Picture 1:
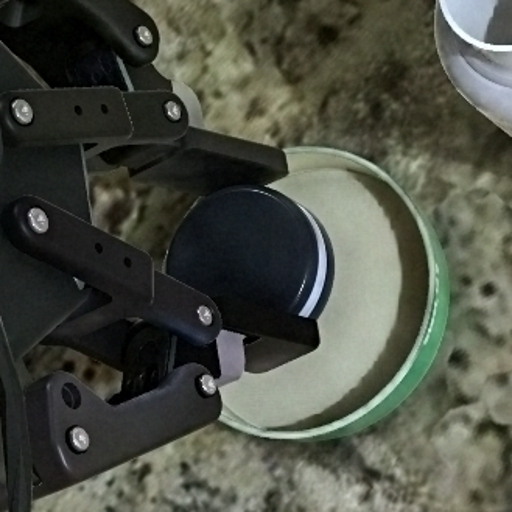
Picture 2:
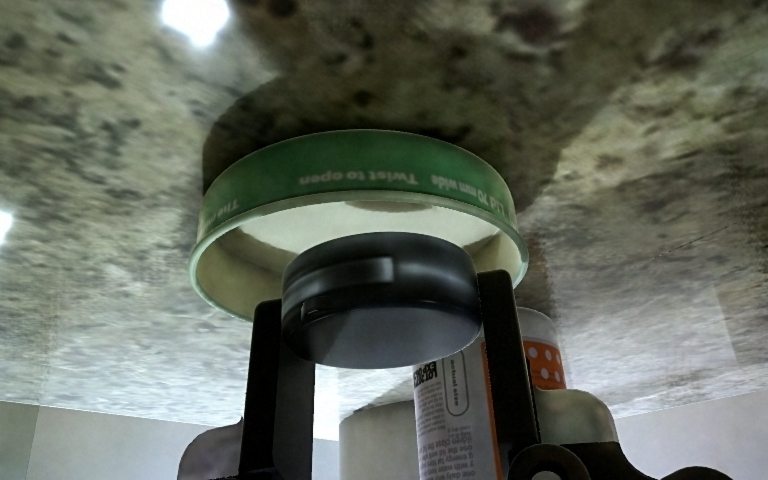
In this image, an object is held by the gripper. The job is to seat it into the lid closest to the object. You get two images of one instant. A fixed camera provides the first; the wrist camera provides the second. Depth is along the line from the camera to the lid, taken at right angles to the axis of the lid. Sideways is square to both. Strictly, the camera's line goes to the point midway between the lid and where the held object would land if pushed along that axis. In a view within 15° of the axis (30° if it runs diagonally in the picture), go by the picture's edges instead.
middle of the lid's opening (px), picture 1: (291, 290)
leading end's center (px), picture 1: (260, 275)
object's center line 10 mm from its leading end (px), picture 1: (243, 266)
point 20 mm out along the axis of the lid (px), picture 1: (259, 272)
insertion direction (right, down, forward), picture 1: [0.49, 0.22, 0.84]
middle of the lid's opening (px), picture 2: (360, 282)
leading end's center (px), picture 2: (378, 276)
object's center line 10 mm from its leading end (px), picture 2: (381, 321)
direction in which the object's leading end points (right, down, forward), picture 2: [-0.06, -0.88, 0.47]
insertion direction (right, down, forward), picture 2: [-0.05, -0.89, 0.45]
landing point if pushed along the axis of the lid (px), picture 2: (378, 267)
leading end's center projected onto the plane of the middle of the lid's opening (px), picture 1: (263, 277)
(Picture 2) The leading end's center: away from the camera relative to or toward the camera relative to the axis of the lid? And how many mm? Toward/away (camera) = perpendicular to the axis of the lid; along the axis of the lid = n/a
toward, 7.5 mm
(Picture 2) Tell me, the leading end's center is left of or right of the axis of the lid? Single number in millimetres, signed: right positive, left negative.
4.0
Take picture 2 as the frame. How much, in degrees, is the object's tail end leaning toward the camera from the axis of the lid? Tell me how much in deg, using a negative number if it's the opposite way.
1
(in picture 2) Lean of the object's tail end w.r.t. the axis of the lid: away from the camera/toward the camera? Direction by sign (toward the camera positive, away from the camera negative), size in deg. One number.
1
